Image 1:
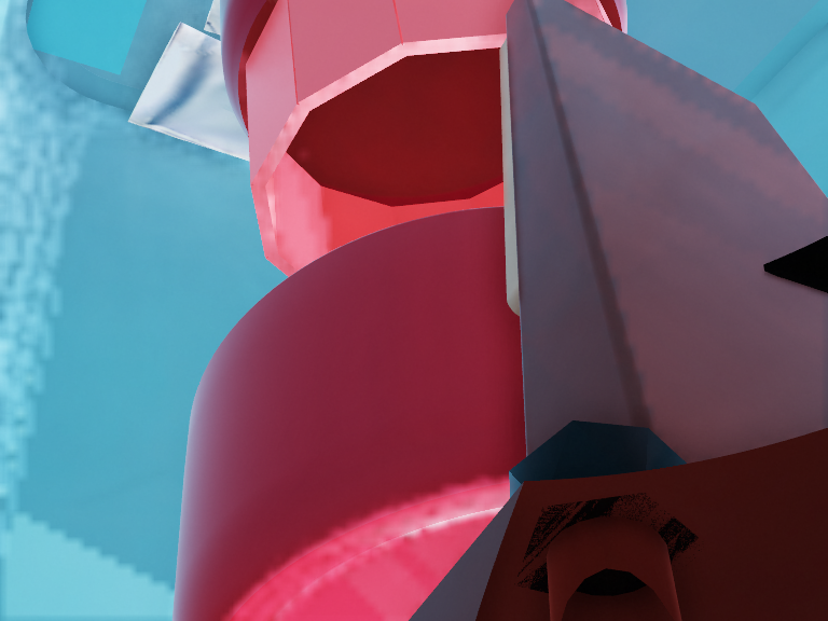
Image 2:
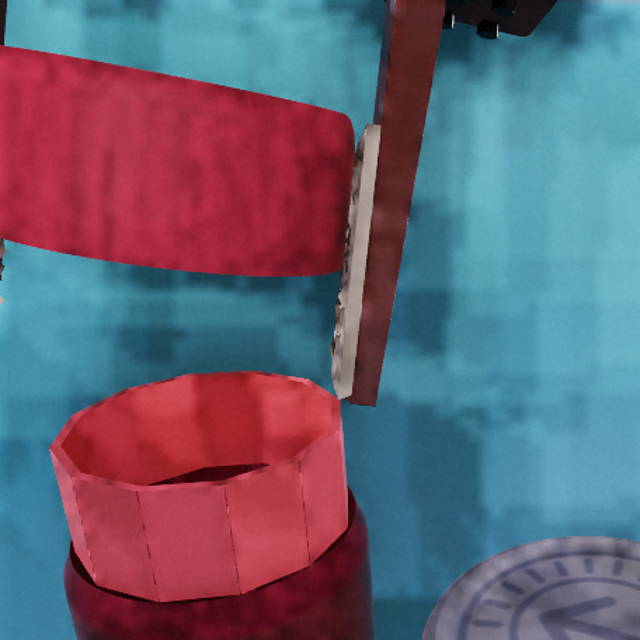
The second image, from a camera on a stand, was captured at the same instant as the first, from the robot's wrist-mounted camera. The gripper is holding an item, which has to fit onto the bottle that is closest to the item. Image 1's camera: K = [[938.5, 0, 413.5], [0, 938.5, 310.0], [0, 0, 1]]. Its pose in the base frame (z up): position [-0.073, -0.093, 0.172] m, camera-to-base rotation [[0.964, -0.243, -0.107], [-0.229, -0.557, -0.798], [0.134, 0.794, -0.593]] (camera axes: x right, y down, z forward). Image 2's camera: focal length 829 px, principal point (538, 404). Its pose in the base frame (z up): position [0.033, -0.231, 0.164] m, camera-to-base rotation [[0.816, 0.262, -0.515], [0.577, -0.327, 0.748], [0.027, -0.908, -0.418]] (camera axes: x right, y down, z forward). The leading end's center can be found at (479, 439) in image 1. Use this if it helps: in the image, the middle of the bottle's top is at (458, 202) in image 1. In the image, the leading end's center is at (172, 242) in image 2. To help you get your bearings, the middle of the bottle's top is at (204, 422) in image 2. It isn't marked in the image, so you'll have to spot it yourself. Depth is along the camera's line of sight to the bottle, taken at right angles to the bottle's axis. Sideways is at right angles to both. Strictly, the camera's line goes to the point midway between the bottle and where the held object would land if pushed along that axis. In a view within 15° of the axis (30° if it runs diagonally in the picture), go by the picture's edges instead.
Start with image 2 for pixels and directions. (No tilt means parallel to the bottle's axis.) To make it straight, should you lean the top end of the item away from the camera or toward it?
toward
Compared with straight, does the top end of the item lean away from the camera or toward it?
away
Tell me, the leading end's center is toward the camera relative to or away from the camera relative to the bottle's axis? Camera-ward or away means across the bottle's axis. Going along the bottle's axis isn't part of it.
Away
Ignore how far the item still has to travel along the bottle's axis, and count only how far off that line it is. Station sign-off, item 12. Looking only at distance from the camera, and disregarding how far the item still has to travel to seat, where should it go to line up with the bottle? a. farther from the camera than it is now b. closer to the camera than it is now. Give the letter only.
b
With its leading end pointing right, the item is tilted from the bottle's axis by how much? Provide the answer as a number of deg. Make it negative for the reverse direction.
-11
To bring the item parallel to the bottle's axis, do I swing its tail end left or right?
Left
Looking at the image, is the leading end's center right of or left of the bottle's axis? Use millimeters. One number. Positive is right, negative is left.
-0.5
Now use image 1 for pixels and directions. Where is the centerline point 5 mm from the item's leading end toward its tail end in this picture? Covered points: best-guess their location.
(489, 485)
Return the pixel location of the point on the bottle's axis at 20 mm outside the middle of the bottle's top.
(493, 361)
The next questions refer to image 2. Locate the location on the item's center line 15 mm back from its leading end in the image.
(178, 136)
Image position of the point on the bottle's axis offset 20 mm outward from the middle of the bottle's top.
(185, 299)
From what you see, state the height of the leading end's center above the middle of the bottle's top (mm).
27.9
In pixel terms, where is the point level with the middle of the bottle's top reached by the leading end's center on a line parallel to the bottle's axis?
(200, 415)
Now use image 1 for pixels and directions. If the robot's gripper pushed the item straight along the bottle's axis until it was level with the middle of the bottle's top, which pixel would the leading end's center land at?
(432, 202)
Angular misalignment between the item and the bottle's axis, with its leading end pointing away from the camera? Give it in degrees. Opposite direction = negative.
13
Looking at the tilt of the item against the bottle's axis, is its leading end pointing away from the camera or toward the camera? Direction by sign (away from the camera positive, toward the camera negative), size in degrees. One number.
13
